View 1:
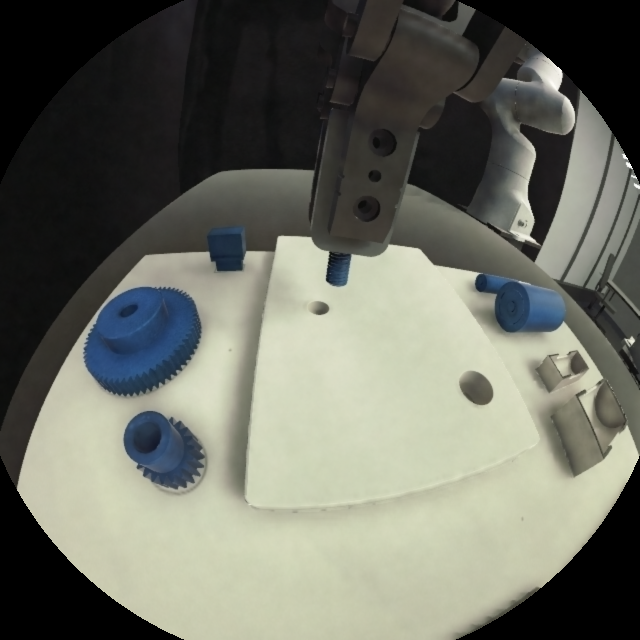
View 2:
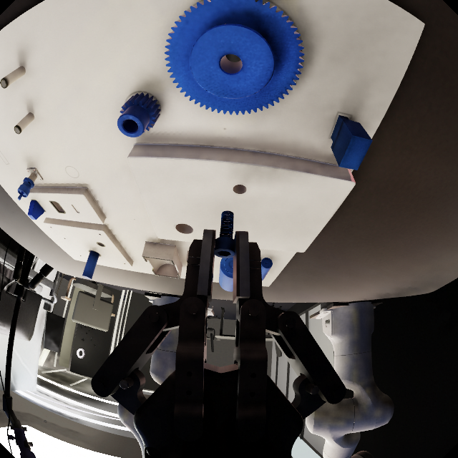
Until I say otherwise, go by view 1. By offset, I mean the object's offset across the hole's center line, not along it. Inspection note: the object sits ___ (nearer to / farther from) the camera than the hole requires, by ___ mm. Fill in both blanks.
Nearer to, 5.6 mm
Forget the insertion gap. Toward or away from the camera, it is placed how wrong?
Too much toward the camera
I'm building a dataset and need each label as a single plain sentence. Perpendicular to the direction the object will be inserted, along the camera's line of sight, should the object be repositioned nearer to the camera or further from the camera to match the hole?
It should be repositioned further from the camera.
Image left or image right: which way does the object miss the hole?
Image right
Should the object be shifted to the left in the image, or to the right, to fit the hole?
It should be shifted to the left.
